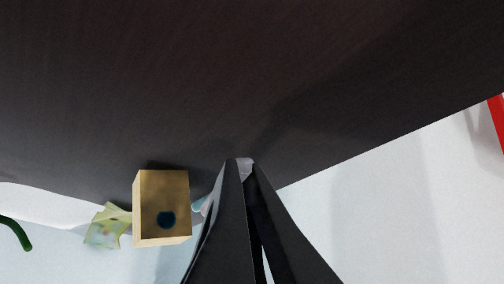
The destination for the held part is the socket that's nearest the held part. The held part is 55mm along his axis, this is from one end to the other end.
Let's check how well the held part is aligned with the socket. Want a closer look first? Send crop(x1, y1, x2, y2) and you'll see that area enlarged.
crop(140, 180, 240, 280)
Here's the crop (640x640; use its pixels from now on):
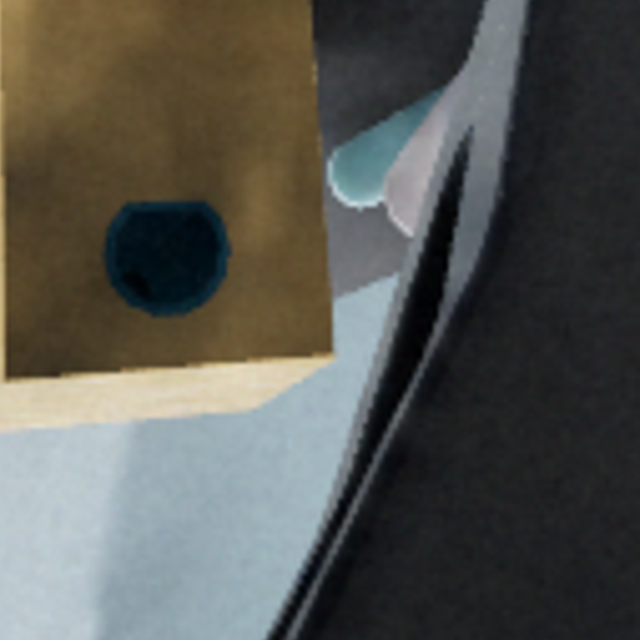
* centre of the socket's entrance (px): [167, 251]
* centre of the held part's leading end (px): [432, 192]
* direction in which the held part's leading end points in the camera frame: [-0.34, 0.46, 0.82]
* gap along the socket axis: 22.9 mm
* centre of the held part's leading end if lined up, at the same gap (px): [235, 185]
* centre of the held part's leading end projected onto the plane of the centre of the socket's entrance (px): [346, 255]
